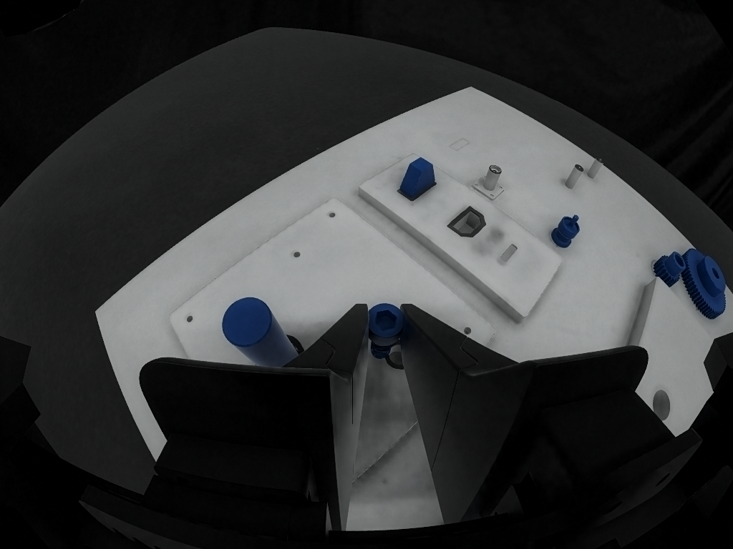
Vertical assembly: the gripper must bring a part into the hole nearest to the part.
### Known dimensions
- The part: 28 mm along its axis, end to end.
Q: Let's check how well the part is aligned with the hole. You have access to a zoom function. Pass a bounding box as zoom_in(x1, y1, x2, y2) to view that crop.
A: zoom_in(330, 280, 440, 390)
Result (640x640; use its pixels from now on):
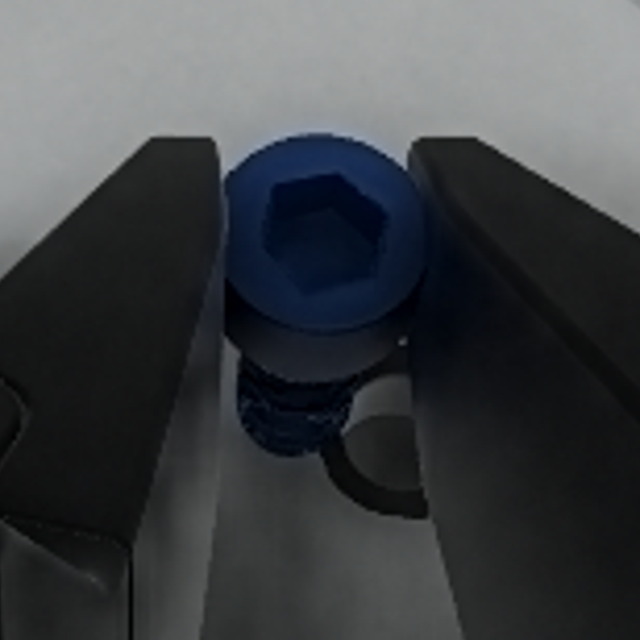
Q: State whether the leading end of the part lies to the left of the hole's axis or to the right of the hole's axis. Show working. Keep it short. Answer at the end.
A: Leading end at (292, 402), hole at (404, 431)
Gap along the axis ≈ 0.4 mm
Pushed straight in, it lands at (292, 404)
Its miss has a component of 115.0 px to the left
Scale that way ≈ 14.15 px/mm
Offset = 115.0 / 14.15 = 8.1 mm
Final answer: left
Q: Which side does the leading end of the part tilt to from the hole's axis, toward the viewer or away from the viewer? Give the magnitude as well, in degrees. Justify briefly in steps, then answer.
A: Leading end at (292, 402)
20 mm back along its center line: (312, 287)
If it were straight, that would be at (310, 302)
The difference has a component of 14.9 px away from the viewer
At about 15.38 px/mm, that's 14.9 / 15.38 = 1.0 mm
Its top leans asin(1.0 / 20) = 3° that way, so its leading end points toward the viewer
Final answer: 3° toward
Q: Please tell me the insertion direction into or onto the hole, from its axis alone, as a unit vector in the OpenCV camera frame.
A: [-0.01, 0.52, 0.85]
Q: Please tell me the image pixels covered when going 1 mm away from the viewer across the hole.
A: 13.4
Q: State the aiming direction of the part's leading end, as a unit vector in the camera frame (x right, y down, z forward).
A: [-0.02, 0.56, 0.83]
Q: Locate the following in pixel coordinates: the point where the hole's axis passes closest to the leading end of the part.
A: (404, 429)
